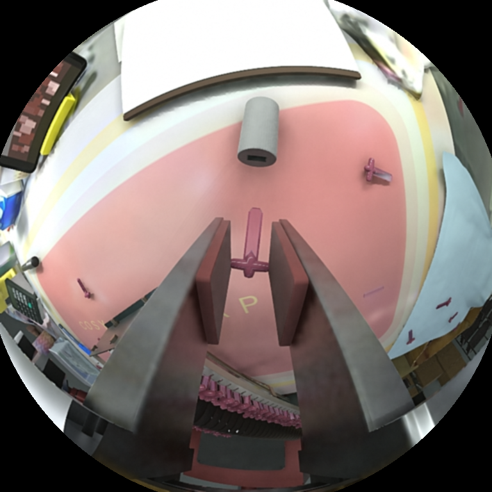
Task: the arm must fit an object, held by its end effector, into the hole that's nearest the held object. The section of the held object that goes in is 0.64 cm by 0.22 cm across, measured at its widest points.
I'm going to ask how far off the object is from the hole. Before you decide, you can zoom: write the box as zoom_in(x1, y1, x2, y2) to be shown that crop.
zoom_in(180, 130, 370, 320)
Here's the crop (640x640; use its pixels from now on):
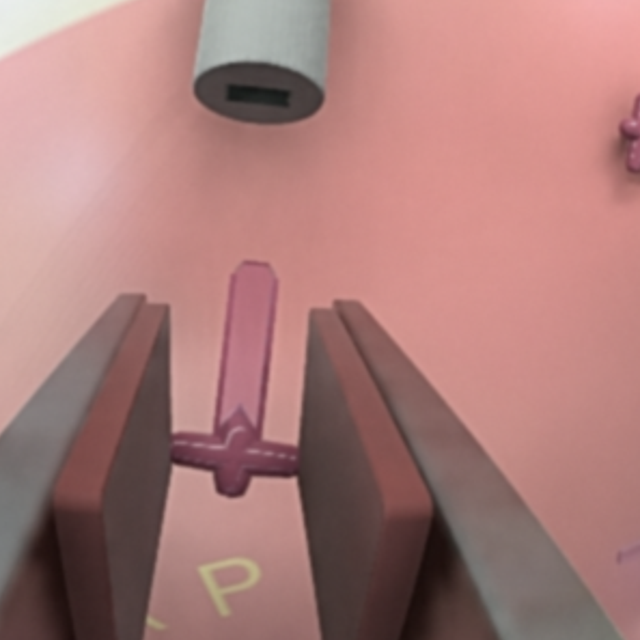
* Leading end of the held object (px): (256, 263)
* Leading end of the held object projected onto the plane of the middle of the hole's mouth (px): (274, 83)
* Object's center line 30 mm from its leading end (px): (230, 488)
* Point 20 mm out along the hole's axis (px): (244, 216)
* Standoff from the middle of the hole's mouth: 27.8 mm
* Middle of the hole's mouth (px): (258, 95)
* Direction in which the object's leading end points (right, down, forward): [0.11, -0.99, 0.01]
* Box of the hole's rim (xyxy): [226, 84, 291, 107]

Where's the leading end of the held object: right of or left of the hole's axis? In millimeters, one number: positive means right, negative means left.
2.2

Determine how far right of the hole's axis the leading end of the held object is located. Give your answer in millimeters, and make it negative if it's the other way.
2.2
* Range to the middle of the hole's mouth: 9.6 cm

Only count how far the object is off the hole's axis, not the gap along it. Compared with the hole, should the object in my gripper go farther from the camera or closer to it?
It should go farther from the camera.
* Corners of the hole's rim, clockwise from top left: (226, 84), (291, 91), (287, 107), (226, 100)
